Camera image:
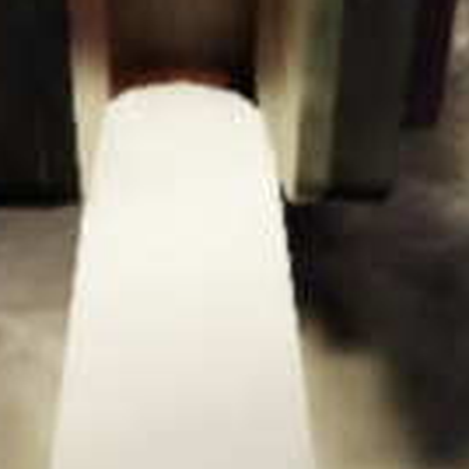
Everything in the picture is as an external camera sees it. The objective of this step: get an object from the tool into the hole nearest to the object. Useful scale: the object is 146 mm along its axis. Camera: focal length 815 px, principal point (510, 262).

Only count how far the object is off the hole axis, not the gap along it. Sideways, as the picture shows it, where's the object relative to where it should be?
Too far right

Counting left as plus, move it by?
2.0 mm

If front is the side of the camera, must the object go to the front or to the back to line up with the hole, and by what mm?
To the back, 0.6 mm.
